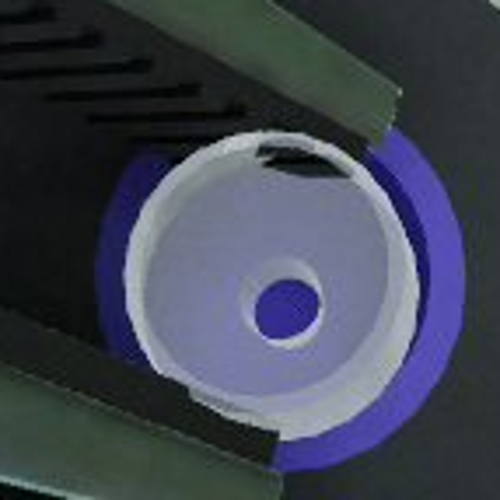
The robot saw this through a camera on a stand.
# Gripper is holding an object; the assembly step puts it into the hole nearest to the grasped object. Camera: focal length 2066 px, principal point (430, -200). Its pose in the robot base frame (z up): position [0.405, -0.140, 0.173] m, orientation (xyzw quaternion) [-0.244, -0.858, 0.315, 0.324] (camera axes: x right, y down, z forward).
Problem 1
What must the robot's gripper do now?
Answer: Swing the object's tail end 19° to the right and 5° toward the bottom of the picture, pivoting on its leading end. Shift the object 2 mm to the right and 4 mm toward the top of the picture. Then push it straight in.
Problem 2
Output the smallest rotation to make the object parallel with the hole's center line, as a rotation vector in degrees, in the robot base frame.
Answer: [-12, -11, 10]
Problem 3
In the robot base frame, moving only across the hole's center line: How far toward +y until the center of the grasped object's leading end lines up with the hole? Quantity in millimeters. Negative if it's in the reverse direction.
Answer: -2
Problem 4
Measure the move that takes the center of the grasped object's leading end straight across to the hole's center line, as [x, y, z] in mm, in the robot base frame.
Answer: [-3.3, -2.1, 2.2]
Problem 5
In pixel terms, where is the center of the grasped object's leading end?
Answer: (288, 312)
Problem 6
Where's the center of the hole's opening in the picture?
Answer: (284, 272)
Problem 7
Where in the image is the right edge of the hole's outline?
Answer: (431, 277)
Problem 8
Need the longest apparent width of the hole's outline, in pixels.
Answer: 312
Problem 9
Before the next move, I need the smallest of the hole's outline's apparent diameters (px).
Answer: 297
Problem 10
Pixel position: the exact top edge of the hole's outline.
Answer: (288, 120)
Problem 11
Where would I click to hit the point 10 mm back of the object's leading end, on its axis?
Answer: (275, 287)
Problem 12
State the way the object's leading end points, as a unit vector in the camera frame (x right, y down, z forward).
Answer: [0.03, 0.41, 0.91]
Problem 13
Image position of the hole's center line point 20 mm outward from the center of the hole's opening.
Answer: (346, 243)
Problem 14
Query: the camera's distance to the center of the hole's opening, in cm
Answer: 17.1 cm
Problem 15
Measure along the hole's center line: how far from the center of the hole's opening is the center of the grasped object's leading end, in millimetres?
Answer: Can't tell exactly when looking along the axis: roughly 0 to 16 mm. A look from the side would help.
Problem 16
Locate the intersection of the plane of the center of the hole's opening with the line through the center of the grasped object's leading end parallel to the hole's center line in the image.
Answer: (260, 323)
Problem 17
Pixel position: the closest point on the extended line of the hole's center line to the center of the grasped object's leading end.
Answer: (314, 258)
